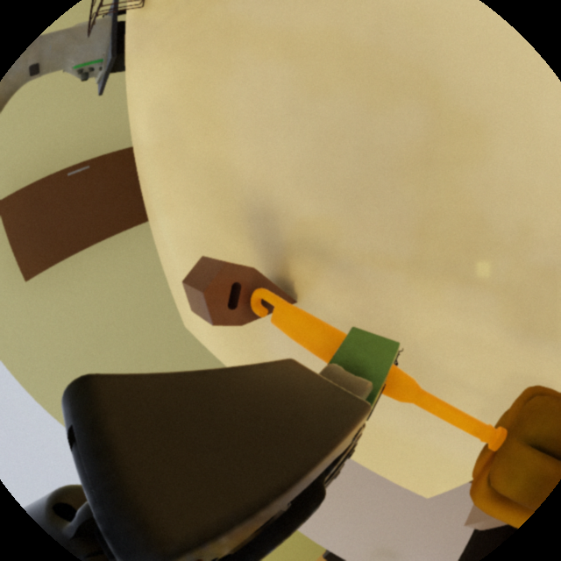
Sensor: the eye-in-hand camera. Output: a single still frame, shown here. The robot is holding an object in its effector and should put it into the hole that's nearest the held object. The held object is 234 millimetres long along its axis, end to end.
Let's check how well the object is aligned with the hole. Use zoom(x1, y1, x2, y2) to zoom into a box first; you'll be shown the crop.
zoom(220, 260, 350, 390)
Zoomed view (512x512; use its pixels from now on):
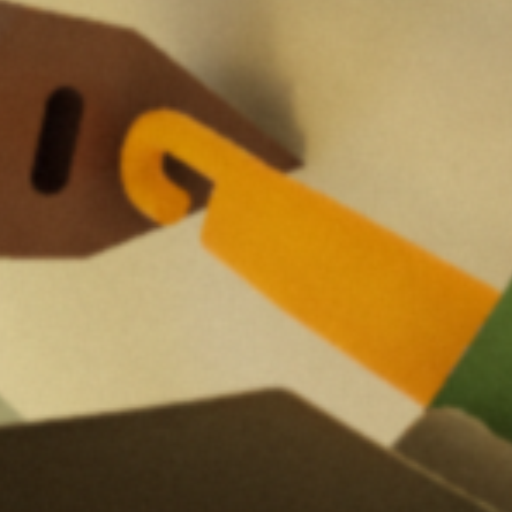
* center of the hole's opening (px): (57, 141)
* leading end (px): (132, 141)
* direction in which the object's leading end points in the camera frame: [-0.64, -0.32, 0.70]
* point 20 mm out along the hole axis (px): (138, 175)
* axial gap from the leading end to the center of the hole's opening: 2.9 mm
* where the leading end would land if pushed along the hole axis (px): (121, 137)
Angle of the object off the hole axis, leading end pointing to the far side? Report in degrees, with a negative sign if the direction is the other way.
+1.0
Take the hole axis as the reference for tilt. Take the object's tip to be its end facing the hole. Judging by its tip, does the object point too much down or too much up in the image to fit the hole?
up
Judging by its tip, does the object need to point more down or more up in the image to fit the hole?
down
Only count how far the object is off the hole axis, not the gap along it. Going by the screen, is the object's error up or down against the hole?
The error is up on the screen.
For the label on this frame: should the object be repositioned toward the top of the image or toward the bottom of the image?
Bottom
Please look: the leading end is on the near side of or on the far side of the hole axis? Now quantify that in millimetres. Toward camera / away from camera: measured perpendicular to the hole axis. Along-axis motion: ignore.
12.2 mm to the far side
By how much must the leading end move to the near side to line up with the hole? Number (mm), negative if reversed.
+12.2
